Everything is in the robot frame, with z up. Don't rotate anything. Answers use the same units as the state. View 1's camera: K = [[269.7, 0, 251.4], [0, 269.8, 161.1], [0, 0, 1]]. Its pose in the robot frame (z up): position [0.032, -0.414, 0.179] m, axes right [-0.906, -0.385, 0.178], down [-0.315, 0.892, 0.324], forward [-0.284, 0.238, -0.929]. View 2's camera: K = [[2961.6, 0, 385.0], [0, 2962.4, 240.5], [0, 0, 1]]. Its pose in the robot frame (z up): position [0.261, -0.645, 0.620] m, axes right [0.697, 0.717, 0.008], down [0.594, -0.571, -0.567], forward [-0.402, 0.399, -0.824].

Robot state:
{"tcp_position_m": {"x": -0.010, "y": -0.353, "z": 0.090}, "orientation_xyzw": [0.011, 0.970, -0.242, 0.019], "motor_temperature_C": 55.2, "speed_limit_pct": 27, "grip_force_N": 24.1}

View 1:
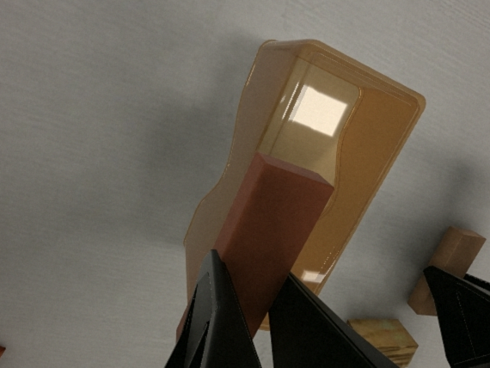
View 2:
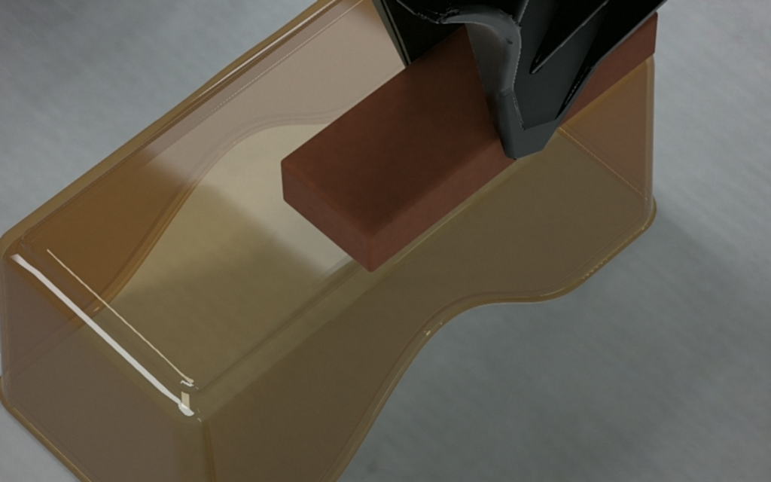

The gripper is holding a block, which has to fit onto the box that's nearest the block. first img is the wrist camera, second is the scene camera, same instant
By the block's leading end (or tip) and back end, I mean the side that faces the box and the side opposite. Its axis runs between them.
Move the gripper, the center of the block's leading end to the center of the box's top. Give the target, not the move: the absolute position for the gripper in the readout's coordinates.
{"x": -0.037, "y": -0.371, "z": 0.076}
